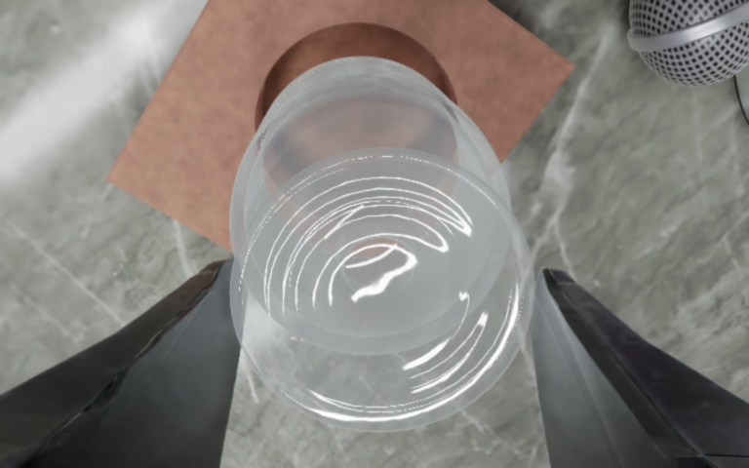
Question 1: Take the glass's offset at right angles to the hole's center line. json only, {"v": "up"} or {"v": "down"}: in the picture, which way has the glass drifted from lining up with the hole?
{"v": "down"}

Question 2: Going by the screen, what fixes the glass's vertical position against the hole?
Bring it higher

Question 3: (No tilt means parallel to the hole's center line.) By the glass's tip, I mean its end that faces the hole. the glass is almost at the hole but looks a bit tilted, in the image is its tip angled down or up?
its tip is angled down.

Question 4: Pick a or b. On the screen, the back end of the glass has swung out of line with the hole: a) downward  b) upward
b

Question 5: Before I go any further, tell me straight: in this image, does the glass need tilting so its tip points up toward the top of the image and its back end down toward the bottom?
Yes
